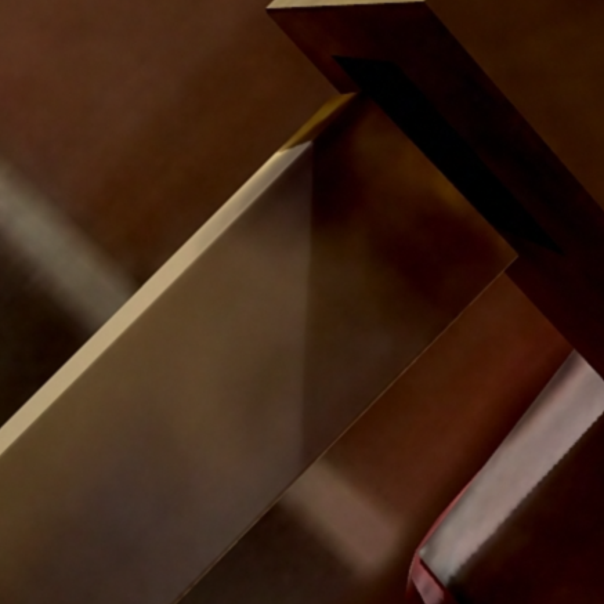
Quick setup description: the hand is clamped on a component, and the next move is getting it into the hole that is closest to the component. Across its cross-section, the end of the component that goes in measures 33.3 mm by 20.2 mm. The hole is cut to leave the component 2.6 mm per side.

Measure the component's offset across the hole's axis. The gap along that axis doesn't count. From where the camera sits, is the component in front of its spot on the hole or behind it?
behind

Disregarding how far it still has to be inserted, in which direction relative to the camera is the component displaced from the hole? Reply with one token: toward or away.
away
